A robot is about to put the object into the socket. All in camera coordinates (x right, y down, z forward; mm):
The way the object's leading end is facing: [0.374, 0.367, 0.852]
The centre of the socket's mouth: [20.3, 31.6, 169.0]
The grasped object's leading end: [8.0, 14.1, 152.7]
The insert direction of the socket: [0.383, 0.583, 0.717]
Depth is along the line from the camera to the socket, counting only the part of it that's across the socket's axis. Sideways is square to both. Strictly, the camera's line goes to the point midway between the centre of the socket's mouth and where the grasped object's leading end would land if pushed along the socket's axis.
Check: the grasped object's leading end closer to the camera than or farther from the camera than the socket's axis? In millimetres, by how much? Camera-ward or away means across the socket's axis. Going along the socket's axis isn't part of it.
Farther, 4.0 mm

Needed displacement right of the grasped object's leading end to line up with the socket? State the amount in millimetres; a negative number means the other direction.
+0.6

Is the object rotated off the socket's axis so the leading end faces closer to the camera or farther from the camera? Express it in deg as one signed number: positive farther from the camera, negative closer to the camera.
+13
